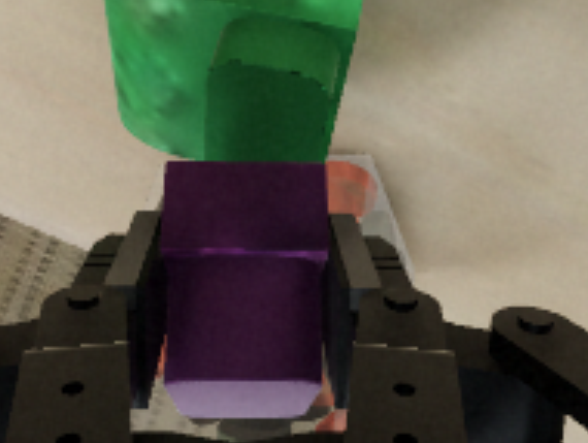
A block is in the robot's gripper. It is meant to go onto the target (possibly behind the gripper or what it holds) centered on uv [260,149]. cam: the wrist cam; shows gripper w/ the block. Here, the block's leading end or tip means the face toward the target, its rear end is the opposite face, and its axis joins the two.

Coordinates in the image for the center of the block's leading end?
(245, 218)
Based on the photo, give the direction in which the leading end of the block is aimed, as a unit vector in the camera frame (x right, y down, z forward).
[-0.01, -0.90, 0.44]
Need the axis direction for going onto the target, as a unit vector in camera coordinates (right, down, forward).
[0.19, -0.78, 0.60]
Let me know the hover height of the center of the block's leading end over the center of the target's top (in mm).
17 mm
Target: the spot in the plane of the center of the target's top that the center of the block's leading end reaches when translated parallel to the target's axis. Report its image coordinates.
(261, 156)
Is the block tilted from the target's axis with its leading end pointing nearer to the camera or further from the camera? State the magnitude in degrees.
Nearer, 10°
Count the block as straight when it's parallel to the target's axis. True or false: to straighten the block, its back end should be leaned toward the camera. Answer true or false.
true
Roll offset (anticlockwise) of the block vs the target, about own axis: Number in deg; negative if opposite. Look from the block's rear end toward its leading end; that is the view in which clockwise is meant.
1
